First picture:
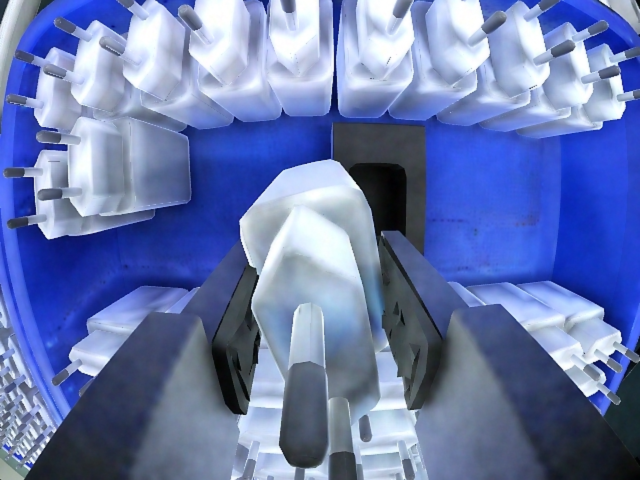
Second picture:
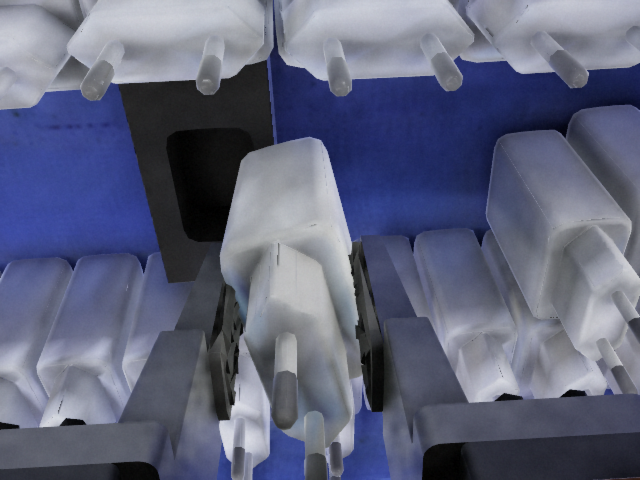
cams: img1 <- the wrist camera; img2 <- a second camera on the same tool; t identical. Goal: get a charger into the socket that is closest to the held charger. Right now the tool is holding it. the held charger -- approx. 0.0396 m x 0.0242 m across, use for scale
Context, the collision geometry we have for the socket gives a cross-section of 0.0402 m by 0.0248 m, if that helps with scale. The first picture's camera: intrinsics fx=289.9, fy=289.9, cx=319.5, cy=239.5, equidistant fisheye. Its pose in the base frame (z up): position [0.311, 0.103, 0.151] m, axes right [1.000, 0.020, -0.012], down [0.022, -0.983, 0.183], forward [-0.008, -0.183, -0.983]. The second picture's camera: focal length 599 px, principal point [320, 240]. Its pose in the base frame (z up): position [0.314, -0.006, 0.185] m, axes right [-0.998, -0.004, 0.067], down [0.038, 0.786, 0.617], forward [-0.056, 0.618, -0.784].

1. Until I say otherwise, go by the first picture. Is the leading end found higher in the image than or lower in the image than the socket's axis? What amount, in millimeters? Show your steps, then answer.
Leading end at [319, 216], socket at [377, 211]
Gap along the axis ≈ 13.0 mm
Pushed straight in, it lands at [319, 212]
Its miss has a component of 2.1 px toward the bottom of the picture
Scale that way ≈ 2.41 px/mm
Offset = 2.1 / 2.41 = 0.9 mm
=> 0.9 mm lower
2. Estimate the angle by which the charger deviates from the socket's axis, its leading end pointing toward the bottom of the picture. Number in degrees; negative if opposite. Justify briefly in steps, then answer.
Leading end at [319, 216]
50 mm back along its center line: [321, 283]
If it were straight, that would be at [315, 241]
The difference has a component of 43.0 px toward the bottom of the picture
At about 4.79 px/mm, that's 43.0 / 4.79 = 9.0 mm
Its rear end leans asin(9.0 / 50) = 10° that way, so its leading end points toward the top of the picture
=> -10
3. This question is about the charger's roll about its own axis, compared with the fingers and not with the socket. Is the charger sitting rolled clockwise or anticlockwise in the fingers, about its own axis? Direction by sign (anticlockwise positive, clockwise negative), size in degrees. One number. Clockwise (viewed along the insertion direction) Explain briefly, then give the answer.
Across its leading end, its midline runs from [287, 223] to [351, 208]
Square in the fingers, that would run from [286, 216] to [352, 215]
So it's rolled about 12° anticlockwise
=> 12
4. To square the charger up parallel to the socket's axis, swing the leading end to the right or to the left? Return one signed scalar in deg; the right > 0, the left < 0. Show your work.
Leading end at [319, 216]
50 mm back along its center line: [321, 283]
If it were straight, that would be at [315, 241]
The difference has a component of 6.3 px to the right
At about 4.97 px/mm, that's 6.3 / 4.97 = 1.3 mm
Its rear end leans asin(1.3 / 50) = 1° that way, so its leading end points to the left
=> 1
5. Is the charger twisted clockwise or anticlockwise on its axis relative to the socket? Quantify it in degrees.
12 degrees anticlockwise
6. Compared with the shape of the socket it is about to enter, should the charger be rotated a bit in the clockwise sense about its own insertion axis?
Yes
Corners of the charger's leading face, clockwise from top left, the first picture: [273, 171], [340, 155], [360, 256], [300, 269]
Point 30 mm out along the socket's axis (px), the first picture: [395, 219]
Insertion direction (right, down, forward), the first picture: [0.01, -0.18, 0.98]
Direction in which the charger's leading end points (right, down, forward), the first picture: [-0.01, -0.36, 0.93]
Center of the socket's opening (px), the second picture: [216, 188]
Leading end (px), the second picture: [298, 206]
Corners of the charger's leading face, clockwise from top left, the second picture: [235, 153], [322, 131], [355, 255], [277, 274]
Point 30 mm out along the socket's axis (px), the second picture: [209, 251]
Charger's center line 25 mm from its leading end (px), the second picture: [298, 248]
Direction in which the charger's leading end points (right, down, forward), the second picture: [-0.04, -0.47, 0.88]
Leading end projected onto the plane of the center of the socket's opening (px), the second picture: [296, 182]
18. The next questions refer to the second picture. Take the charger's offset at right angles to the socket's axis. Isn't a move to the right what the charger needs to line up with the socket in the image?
No
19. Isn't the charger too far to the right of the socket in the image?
Yes
